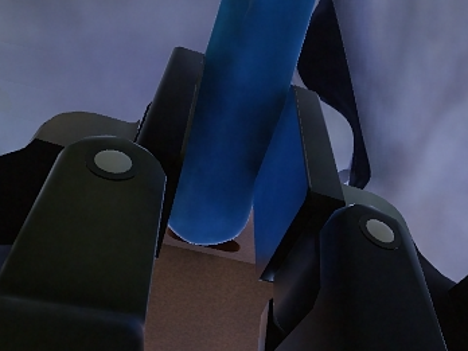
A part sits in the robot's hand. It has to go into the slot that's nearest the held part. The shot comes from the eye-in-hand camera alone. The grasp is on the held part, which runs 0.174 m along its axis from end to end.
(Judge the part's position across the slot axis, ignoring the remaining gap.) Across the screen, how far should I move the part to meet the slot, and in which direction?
3 mm to the right

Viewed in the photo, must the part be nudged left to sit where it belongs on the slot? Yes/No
No

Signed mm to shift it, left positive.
-3 mm

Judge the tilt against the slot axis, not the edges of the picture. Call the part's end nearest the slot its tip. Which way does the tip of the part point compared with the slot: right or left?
Left

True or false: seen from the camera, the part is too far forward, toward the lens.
True

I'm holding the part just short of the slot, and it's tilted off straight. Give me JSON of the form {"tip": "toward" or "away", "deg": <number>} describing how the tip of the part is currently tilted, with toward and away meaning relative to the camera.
{"tip": "away", "deg": 15}

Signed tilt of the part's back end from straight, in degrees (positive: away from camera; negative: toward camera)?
-15°
